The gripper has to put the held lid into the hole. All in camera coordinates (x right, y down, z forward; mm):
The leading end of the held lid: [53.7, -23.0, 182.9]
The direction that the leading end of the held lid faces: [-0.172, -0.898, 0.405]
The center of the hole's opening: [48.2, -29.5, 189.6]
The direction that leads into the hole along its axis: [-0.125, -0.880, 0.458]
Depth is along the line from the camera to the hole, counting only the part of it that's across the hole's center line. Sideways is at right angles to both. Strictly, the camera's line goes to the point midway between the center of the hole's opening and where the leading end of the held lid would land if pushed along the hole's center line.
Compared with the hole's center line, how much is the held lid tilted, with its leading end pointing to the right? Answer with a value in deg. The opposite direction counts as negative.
-1.3
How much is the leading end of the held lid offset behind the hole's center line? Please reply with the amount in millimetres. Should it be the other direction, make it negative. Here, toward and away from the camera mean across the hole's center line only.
-1.0
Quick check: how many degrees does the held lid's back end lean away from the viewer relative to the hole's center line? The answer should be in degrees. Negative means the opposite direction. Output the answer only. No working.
4.0
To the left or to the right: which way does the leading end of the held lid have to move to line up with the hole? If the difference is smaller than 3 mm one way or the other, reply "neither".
Left
